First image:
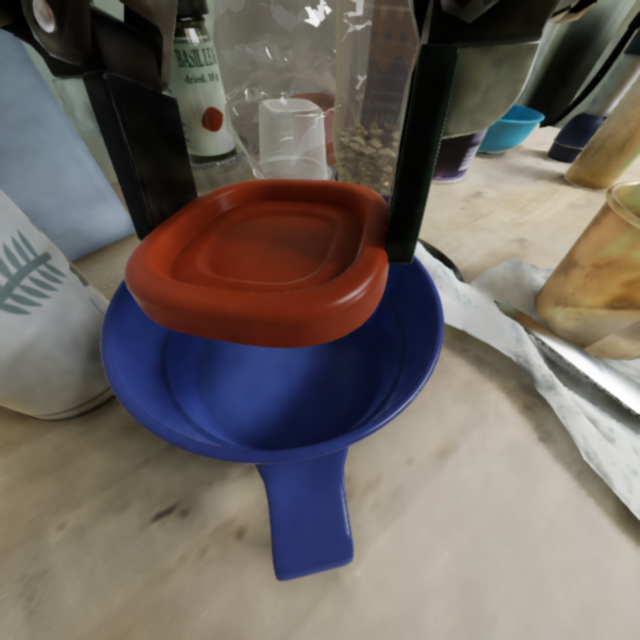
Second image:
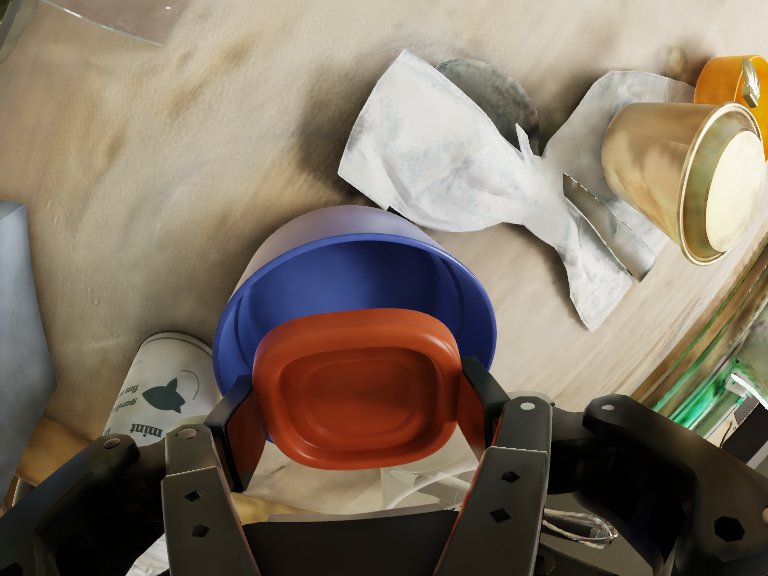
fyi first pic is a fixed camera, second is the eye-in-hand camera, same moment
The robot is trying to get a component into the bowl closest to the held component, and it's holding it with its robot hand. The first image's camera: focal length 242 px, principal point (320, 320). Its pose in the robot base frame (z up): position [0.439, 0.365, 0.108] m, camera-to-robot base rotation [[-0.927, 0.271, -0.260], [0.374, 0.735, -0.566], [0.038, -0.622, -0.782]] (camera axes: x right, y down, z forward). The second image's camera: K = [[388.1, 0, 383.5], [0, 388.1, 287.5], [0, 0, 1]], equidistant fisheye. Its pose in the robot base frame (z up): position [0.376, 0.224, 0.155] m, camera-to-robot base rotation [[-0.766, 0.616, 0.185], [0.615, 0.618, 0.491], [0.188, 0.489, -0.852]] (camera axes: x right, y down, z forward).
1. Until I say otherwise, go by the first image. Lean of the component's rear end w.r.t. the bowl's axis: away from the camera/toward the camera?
away
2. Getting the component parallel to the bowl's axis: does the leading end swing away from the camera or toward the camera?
away
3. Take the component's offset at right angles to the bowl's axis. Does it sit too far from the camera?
Yes.
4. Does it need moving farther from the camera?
No.
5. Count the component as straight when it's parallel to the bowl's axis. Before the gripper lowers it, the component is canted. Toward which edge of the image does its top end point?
Left
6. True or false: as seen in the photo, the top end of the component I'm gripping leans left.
True
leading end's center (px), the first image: (274, 252)
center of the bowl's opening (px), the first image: (282, 282)
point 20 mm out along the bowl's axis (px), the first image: (276, 228)
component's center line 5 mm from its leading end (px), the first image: (271, 237)
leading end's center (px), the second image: (359, 394)
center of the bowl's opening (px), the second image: (360, 372)
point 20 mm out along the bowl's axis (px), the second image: (369, 413)
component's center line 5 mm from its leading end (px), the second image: (360, 404)
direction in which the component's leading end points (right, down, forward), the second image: [-0.08, -0.49, 0.87]
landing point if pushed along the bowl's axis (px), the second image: (355, 372)
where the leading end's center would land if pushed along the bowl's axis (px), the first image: (278, 280)
